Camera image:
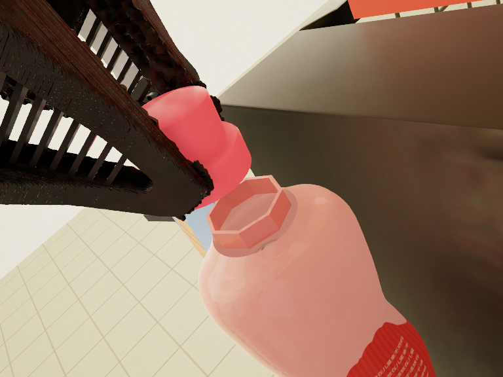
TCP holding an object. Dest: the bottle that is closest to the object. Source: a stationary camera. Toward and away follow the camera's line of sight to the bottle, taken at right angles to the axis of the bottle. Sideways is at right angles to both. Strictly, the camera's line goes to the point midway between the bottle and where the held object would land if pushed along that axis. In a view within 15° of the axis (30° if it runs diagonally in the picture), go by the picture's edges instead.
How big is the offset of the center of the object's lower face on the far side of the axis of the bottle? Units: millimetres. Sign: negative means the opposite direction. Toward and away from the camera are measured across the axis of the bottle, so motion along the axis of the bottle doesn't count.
+3.6
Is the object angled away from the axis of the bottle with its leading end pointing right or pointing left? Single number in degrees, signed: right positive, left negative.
-7
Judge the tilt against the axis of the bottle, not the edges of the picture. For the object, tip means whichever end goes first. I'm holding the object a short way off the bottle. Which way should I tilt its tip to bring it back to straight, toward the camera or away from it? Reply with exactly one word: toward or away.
toward
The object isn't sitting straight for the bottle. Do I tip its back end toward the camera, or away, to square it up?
Away
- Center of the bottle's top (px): (242, 203)
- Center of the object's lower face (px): (201, 175)
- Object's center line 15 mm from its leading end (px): (181, 139)
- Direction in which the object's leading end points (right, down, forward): [0.34, 0.76, 0.56]
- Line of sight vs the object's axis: 61 degrees
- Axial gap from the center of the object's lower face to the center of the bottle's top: 16.3 mm
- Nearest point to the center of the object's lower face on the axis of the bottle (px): (220, 168)
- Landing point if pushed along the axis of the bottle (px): (224, 208)
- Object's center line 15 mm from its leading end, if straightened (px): (176, 141)
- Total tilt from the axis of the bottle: 7 degrees
